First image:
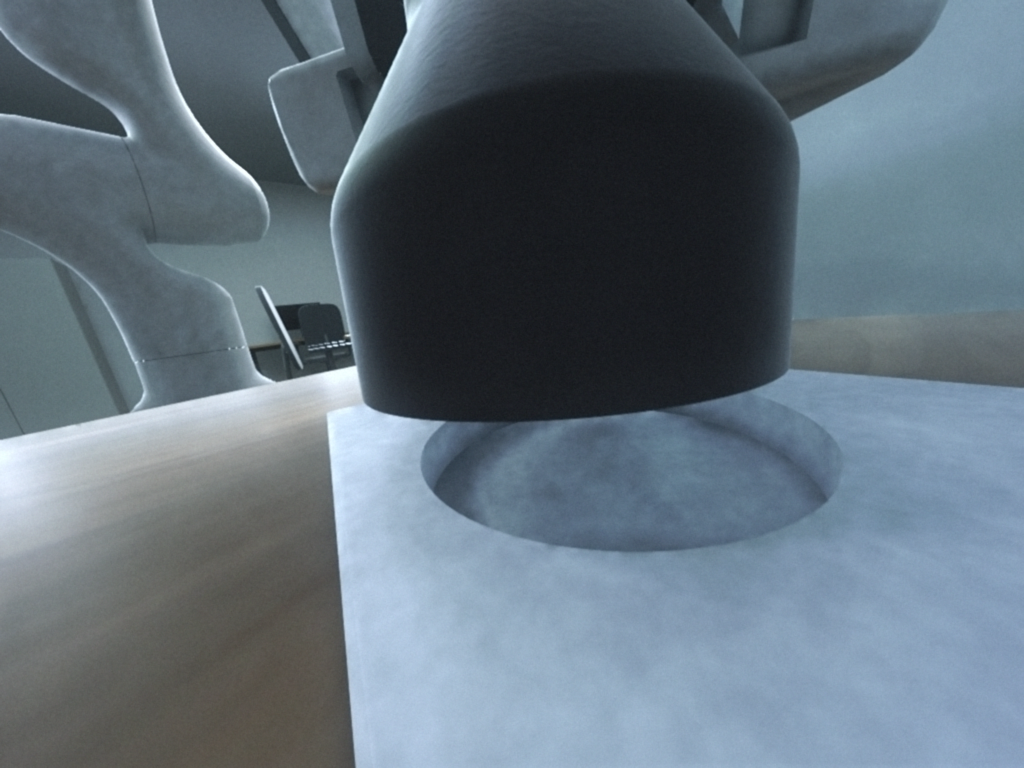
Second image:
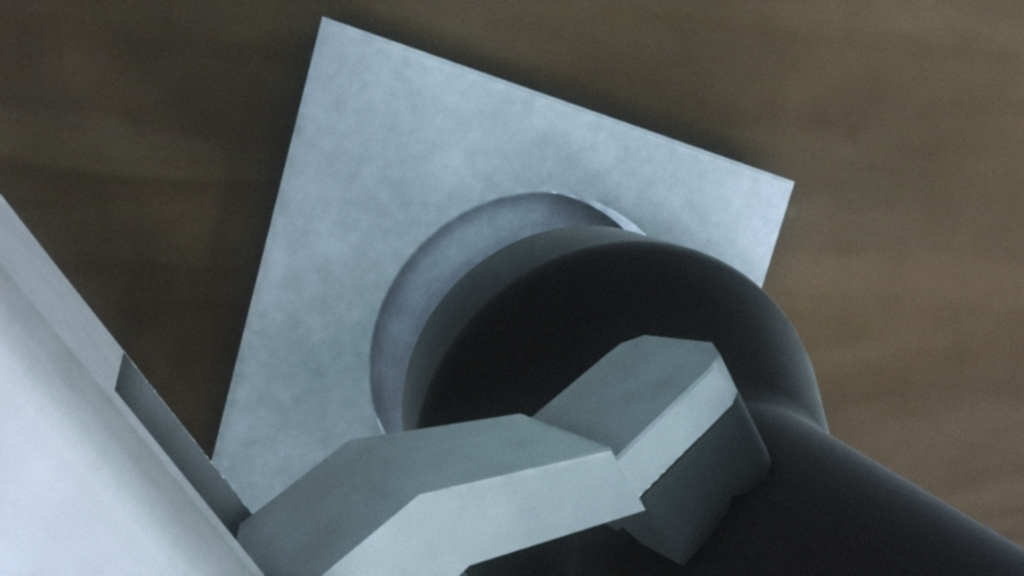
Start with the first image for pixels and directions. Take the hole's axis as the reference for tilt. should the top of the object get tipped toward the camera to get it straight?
yes
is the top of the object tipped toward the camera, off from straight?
no
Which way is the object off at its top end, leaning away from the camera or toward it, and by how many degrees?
Away from the camera, 3.7°
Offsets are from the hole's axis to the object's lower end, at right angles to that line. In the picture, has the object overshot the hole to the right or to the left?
It has overshot to the left.
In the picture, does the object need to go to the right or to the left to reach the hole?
It needs to go to the right.
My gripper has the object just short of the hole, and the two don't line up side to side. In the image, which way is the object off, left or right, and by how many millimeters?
Left, 8 mm
